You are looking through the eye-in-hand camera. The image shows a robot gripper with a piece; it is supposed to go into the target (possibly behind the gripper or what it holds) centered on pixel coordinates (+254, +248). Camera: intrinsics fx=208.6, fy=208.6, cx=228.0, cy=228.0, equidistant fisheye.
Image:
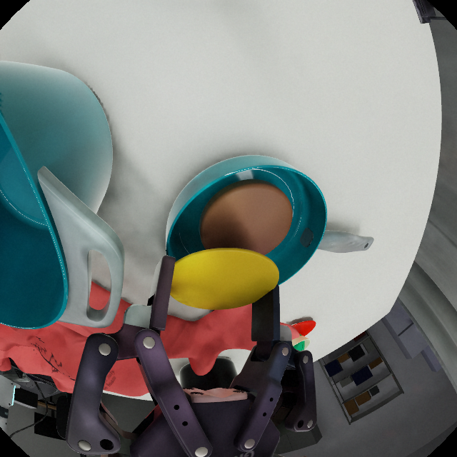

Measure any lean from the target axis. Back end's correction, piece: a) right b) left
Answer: a

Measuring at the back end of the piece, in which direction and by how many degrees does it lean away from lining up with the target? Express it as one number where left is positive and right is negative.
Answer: +12.0°

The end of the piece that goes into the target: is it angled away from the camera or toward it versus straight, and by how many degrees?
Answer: Toward the camera, 4.1°

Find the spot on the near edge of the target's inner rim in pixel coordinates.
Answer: (232, 173)

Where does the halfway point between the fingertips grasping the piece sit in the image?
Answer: (220, 267)

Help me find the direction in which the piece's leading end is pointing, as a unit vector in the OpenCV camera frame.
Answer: [-0.07, -0.69, 0.72]

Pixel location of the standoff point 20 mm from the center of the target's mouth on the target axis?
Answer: (266, 270)

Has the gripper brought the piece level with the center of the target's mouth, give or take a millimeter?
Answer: no

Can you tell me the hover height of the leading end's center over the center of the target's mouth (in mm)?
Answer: 18.8 mm

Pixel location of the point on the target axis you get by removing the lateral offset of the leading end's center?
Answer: (265, 269)

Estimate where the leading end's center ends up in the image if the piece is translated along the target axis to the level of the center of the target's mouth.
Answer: (215, 261)
